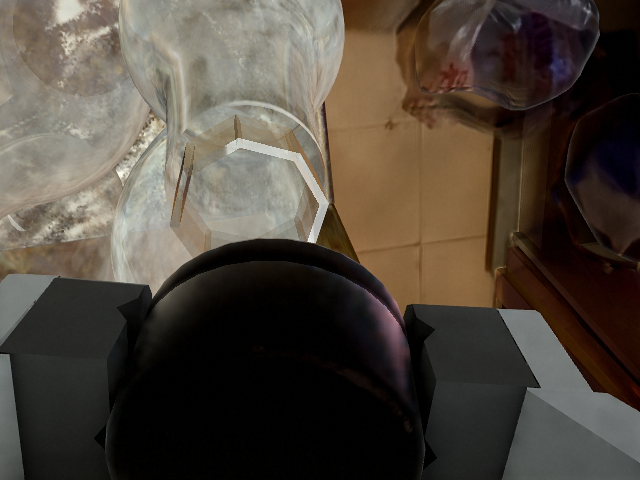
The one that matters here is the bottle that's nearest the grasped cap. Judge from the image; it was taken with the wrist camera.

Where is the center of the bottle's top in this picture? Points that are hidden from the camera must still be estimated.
x=250, y=214
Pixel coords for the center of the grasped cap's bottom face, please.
x=276, y=346
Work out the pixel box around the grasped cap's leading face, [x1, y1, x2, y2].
[144, 236, 406, 435]
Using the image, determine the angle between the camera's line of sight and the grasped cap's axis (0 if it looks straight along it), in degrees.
42°
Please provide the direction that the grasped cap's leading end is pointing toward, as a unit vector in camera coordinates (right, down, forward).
[0.00, -0.53, 0.85]
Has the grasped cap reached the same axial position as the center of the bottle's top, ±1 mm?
no
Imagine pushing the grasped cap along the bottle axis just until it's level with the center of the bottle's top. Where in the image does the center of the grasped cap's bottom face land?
x=259, y=235
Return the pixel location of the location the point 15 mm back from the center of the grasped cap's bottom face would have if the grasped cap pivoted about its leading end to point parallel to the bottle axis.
x=289, y=440
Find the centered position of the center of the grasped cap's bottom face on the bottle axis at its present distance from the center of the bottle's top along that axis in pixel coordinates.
x=263, y=321
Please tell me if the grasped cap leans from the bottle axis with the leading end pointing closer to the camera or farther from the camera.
closer
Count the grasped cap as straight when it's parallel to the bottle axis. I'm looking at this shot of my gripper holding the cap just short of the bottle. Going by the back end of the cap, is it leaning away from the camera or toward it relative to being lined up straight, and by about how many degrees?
Away from the camera, 5°
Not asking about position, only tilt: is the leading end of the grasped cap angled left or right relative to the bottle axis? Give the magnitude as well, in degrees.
right, 9°
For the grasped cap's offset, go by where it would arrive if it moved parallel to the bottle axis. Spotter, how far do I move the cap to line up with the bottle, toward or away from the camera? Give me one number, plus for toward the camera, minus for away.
+3.7 mm
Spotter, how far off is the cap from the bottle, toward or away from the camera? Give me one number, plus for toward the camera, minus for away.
-3.7 mm
